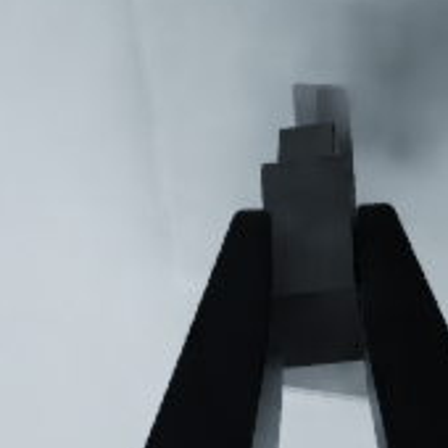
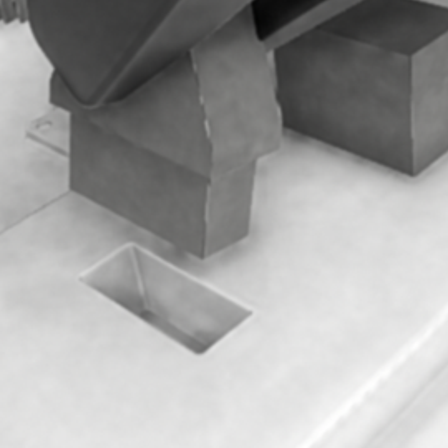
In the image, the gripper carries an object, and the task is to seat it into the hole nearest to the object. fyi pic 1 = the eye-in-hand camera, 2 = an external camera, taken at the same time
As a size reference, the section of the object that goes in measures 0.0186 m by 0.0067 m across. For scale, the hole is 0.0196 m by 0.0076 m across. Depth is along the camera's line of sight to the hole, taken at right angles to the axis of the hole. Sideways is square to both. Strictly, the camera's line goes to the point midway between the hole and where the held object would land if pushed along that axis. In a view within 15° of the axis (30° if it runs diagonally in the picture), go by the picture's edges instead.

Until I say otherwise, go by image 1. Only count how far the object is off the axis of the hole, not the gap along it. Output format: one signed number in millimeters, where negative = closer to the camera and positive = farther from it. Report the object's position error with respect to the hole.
-0.9

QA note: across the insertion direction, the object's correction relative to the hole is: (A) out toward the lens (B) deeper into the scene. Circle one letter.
B

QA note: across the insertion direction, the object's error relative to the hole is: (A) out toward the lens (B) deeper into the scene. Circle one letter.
A

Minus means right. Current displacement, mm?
-1.4 mm

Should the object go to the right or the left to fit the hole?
It should go to the left.

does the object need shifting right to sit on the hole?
no

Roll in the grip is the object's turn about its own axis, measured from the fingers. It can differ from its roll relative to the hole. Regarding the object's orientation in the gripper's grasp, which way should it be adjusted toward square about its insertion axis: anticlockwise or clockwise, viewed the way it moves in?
Clockwise

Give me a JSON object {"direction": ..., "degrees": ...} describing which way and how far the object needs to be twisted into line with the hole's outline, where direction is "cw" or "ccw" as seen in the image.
{"direction": "cw", "degrees": 5}

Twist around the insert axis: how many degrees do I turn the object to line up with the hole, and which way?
5°, clockwise

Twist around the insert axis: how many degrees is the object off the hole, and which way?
5°, counterclockwise

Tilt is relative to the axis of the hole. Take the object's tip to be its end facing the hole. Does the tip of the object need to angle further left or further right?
Further right

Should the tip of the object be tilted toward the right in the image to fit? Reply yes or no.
yes

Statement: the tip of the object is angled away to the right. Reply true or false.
false
